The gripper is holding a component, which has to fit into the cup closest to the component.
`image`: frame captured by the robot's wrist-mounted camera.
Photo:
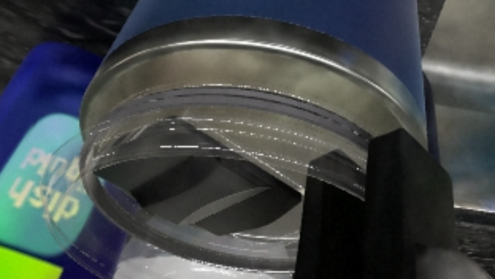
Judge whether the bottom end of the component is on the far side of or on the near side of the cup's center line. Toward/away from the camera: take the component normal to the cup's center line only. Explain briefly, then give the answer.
Leading end at [251, 182], cup at [255, 166]
Gap along the axis ≈ 2.8 mm
Pushed straight in, it lands at [253, 173]
Its miss has a component of 7.5 px to the far side
Scale that way ≈ 2.05 px/mm
Offset = 7.5 / 2.05 = 3.7 mm
Answer: far side
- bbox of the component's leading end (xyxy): [92, 78, 404, 251]
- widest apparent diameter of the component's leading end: 315 px
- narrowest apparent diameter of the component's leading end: 168 px
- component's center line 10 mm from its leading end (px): [243, 218]
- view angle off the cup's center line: 58 degrees
